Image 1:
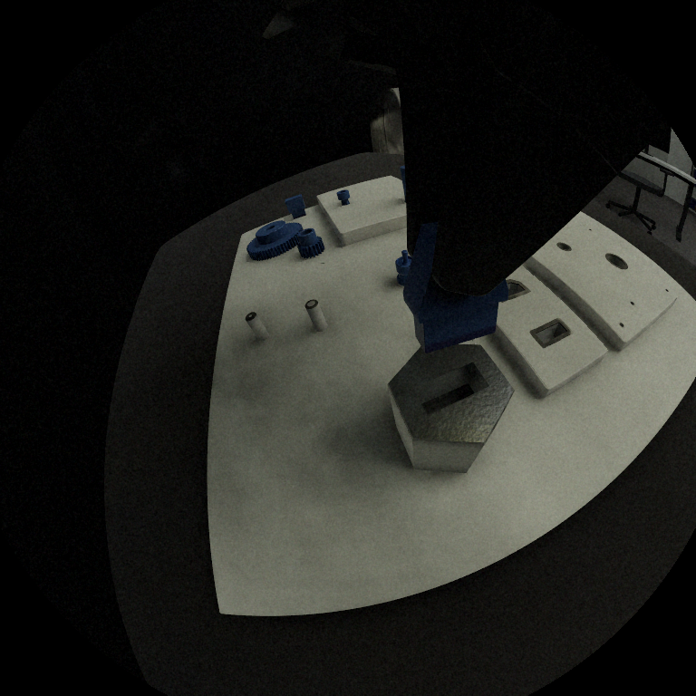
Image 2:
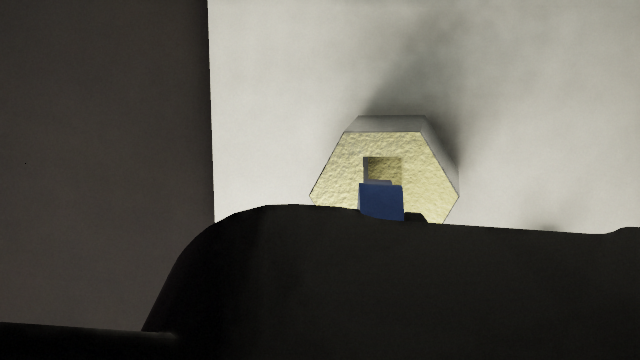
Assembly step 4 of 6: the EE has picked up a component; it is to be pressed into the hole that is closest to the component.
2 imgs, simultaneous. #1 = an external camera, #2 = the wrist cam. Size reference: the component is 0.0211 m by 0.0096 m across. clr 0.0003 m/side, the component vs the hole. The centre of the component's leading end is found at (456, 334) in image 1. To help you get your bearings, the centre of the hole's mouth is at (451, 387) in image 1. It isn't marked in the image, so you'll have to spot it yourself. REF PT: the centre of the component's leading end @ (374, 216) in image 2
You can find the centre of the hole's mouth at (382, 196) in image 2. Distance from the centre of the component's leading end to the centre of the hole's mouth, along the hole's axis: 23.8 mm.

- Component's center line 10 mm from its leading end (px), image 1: (456, 297)
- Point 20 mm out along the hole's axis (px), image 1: (457, 344)
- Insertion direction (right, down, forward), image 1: [0.23, 0.64, 0.73]
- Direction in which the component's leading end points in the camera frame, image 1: [0.23, 0.75, 0.62]
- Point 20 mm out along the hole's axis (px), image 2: (375, 214)
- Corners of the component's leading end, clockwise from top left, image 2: (363, 178), (391, 180), (385, 253), (358, 252)
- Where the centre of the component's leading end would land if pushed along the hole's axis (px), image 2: (383, 194)
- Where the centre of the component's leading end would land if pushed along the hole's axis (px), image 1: (450, 387)
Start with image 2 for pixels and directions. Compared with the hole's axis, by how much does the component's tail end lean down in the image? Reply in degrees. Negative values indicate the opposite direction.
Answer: 2
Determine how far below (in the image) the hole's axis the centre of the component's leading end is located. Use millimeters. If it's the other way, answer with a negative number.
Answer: -0.6
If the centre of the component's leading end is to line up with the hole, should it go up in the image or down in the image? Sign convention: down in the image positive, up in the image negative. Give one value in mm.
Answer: 0.6
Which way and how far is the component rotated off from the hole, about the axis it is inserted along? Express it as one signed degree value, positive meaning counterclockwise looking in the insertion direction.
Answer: -5°
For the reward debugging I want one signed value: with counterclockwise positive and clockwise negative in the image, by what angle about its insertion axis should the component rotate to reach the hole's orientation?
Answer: 5°
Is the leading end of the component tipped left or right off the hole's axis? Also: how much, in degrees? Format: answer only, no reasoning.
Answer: Left, 9 deg
